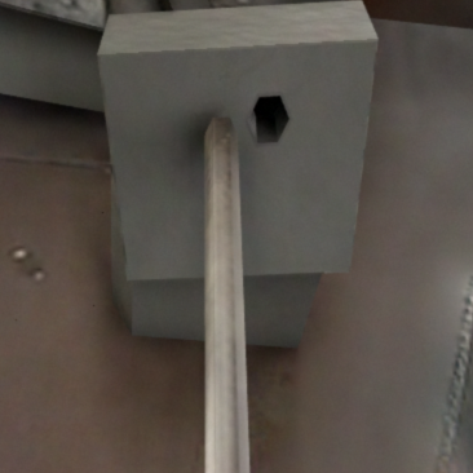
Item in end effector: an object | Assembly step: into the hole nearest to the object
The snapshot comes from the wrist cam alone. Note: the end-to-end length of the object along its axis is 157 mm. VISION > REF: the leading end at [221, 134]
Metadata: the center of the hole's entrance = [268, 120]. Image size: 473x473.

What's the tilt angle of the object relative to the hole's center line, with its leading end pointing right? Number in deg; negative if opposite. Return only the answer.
1
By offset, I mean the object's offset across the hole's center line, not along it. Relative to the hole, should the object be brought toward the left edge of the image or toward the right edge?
It should be brought toward the right edge.
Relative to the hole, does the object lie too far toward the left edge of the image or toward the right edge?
It lies too far toward the left edge.
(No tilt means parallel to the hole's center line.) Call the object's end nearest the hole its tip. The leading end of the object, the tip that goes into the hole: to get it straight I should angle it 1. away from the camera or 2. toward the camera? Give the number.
1
